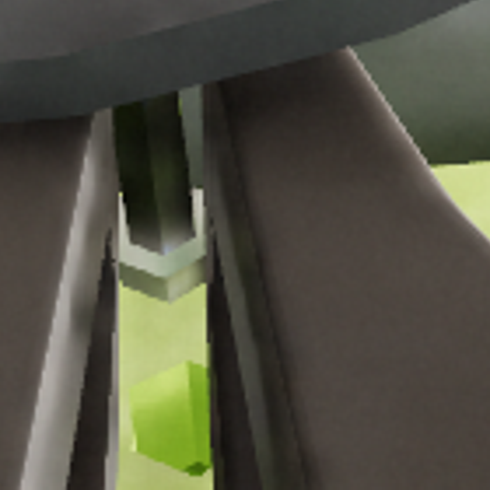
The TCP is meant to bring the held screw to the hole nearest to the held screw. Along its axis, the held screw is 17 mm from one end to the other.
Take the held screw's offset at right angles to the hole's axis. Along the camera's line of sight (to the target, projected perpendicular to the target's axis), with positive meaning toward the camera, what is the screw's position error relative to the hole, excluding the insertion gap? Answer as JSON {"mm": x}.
{"mm": -3.0}
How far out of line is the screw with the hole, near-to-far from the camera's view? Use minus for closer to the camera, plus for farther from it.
+3.0 mm
